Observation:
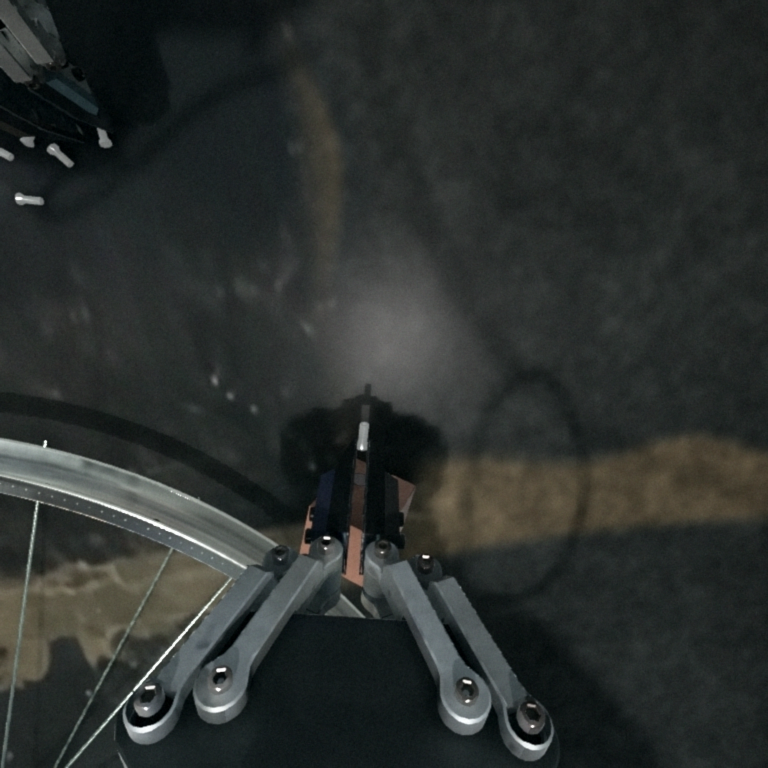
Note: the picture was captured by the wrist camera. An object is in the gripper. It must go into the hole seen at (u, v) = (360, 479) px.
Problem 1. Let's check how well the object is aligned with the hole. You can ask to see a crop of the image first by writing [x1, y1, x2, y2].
[290, 400, 410, 520]
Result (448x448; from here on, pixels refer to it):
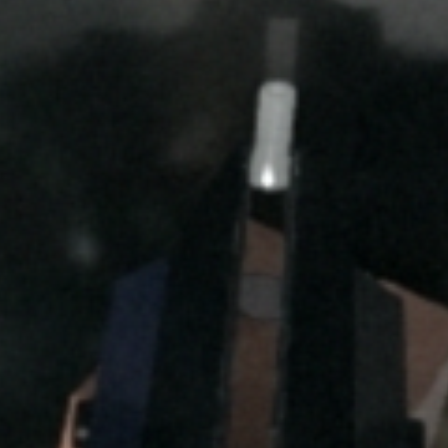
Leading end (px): (268, 181)
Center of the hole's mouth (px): (262, 297)
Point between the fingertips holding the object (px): (271, 148)
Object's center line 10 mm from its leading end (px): (276, 107)
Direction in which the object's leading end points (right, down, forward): [-0.11, 0.91, 0.40]
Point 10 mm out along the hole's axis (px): (279, 233)
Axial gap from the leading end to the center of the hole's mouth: 22.0 mm
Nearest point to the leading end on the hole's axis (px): (300, 154)
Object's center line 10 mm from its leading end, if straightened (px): (286, 110)
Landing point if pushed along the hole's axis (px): (231, 327)
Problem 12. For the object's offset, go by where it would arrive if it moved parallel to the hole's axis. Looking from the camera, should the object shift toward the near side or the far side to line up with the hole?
Far side
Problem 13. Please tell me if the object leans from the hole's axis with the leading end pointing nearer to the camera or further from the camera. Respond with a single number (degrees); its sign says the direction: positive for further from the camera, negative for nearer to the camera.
-2
